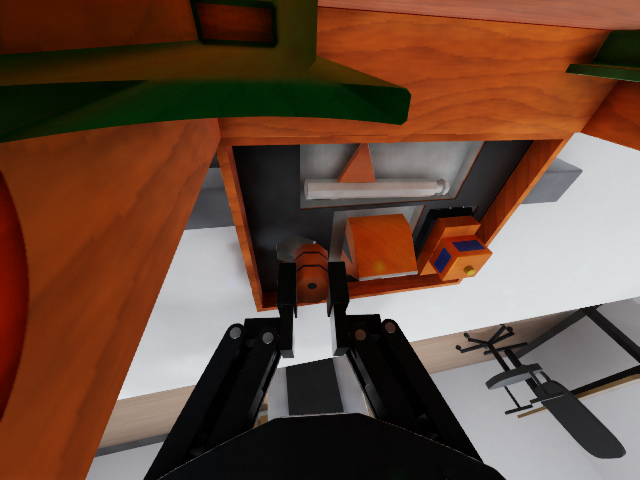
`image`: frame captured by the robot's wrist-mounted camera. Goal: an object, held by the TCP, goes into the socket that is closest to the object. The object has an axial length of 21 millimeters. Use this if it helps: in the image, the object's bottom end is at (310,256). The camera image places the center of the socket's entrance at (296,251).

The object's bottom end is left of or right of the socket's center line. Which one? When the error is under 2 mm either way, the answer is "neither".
Right
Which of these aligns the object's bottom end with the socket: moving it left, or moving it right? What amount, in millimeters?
5.9 mm left
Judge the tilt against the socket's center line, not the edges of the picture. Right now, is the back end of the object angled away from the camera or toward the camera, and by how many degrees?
Toward the camera, 7.8 degrees
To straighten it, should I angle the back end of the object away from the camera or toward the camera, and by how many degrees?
Away from the camera, 7.8 degrees
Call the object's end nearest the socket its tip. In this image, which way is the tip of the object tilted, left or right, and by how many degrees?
Right, 6.4 degrees
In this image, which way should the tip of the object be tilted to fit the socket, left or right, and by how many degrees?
Left, 6.4 degrees
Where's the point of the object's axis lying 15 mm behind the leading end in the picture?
(311,280)
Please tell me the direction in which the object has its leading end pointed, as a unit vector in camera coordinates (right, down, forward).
[-0.06, -0.59, 0.80]
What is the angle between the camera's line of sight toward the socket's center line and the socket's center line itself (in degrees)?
46.1
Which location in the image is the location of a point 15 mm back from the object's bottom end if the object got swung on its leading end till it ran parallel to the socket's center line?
(316,282)
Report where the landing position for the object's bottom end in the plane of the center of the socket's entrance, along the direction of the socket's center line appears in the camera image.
(309,249)
